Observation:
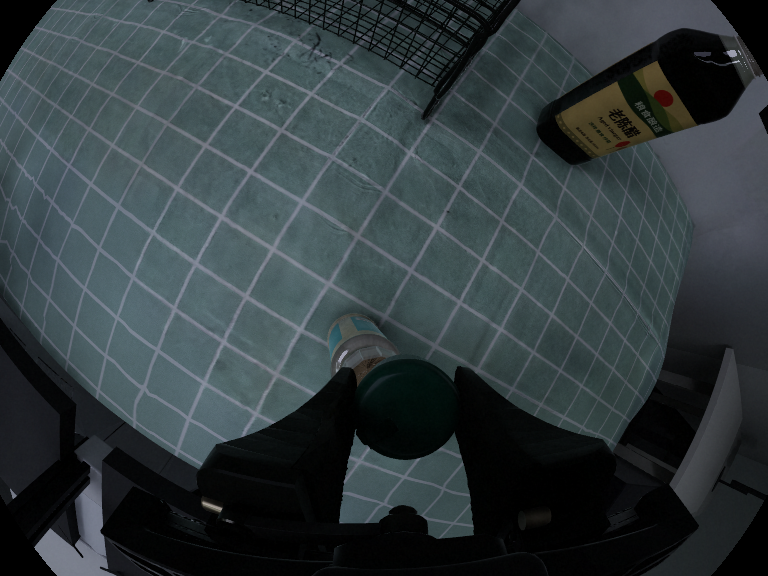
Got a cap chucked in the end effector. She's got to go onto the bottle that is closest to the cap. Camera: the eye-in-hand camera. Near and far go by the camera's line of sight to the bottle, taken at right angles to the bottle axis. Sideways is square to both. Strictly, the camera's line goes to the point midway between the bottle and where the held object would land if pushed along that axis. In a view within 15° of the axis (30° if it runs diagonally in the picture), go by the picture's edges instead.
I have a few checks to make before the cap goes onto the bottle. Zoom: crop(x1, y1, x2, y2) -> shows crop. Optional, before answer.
crop(270, 310, 450, 490)
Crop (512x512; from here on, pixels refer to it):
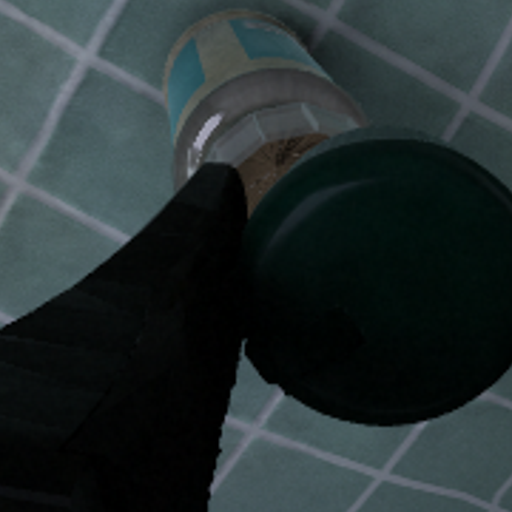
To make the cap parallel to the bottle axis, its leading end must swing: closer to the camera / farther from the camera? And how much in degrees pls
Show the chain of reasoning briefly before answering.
Leading end at (383, 239)
20 mm back along its center line: (383, 291)
If it were straight, that would be at (427, 302)
The difference has a component of 28.5 px closer to the camera
At about 6.97 px/mm, that's 28.5 / 6.97 = 4.1 mm
Its back end leans asin(4.1 / 20) = 12° that way, so its leading end points farther from the camera
Final answer: 12 degrees closer
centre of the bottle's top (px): (306, 224)
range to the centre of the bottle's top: 12.8 cm
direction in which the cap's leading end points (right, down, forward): [0.07, 0.03, 1.00]
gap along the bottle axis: 8.1 mm
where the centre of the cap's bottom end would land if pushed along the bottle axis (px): (369, 218)
